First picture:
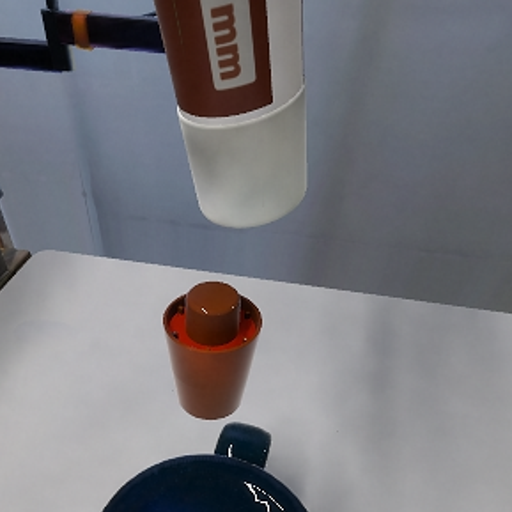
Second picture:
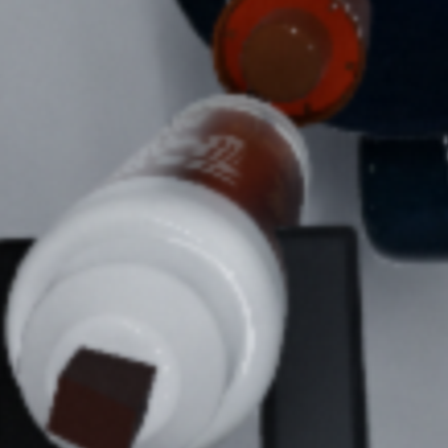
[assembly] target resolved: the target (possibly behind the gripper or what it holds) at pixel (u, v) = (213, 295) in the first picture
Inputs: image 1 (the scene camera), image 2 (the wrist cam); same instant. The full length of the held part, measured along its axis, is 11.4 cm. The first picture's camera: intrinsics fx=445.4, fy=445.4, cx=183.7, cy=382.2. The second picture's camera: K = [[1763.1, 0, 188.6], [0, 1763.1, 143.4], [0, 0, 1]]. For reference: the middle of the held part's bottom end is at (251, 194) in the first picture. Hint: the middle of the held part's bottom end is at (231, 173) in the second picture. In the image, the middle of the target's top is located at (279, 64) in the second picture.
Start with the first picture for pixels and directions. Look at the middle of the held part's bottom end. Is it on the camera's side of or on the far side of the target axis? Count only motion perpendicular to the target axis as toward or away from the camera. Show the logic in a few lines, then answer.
The first picture: leading end at (251, 194), target at (213, 295)
The second picture: leading end at (231, 173), target at (279, 64)
Let g be the gap along the axis, d the offset away from the first picture's camera, and s the offset to the right in the first picture
s ≈ 5.6 mm
In the first picture it looks 16.7 mm out along the axis: 0.8 g + 0.6 d - 0.03 s = 16.7
In the second picture it looks 2.6 mm across the axis (right is positive): 0.8 d - 0.6 s = 2.6
Solving: g = 15.5 mm, d = 7.4 mm
So: Far side

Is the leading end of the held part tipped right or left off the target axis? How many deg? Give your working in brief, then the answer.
Leading end at (251, 194)
20 mm back along its center line: (234, 57)
If it were straight, that would be at (265, 46)
The difference has a component of 29.8 px left
At about 7.62 px/mm, that's 29.8 / 7.62 = 3.9 mm
Its tail end leans asin(3.9 / 20) = 11° that way, so its leading end points right
So: Right, 11°

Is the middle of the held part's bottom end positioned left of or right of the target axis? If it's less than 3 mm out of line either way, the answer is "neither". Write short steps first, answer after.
Leading end at (251, 194), target at (213, 295)
Gap along the axis ≈ 15.4 mm
Pushed straight on, it lands at (244, 272)
Its miss has a component of 29.9 px right
Scale that way ≈ 5.36 px/mm
Offset = 29.9 / 5.36 = 5.6 mm
So: Right

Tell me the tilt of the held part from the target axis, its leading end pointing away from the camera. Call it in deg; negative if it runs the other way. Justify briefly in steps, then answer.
If it were straight, the held part would be seen about 65° from end-on
It's seen about 57° from end-on
Its tail end leans 65 - 57 = 8° towards the camera, so its leading end points away from the camera
So: 8
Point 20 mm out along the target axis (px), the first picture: (216, 185)
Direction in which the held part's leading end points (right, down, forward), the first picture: [0.23, 0.55, 0.80]
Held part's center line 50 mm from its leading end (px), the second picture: (195, 237)
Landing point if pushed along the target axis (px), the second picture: (256, 134)
